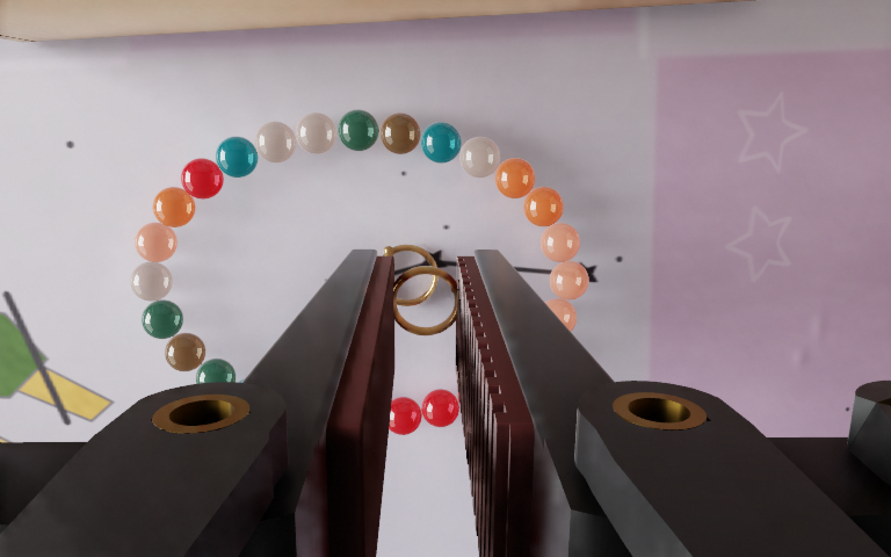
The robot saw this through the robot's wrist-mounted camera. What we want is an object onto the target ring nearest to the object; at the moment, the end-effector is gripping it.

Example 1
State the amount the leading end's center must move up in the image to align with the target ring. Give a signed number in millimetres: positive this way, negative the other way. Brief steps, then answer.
Leading end at (427, 297), target ring at (405, 274)
Gap along the axis ≈ 18.1 mm
Pushed straight on, it lands at (427, 276)
Its miss has a component of 1.3 px down in the image
Scale that way ≈ 4.92 px/mm
Offset = 1.3 / 4.92 = 0.3 mm
Answer: +0.3

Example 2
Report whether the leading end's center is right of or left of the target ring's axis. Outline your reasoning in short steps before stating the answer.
Leading end at (427, 297), target ring at (405, 274)
Gap along the axis ≈ 18.1 mm
Pushed straight on, it lands at (427, 276)
Its miss has a component of 21.9 px right
Scale that way ≈ 5.03 px/mm
Offset = 21.9 / 5.03 = 4.4 mm
Answer: right

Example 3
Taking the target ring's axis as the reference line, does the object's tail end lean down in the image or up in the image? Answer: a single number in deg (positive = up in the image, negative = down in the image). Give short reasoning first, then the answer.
Leading end at (427, 297)
10 mm back along its center line: (428, 320)
If it were straight, that would be at (427, 312)
The difference has a component of 7.4 px down in the image
At about 6.0 px/mm, that's 7.4 / 6.0 = 1.2 mm
Its tail end leans asin(1.2 / 10) = 7° that way, so its leading end points up in the image
Answer: -7
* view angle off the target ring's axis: 12 degrees
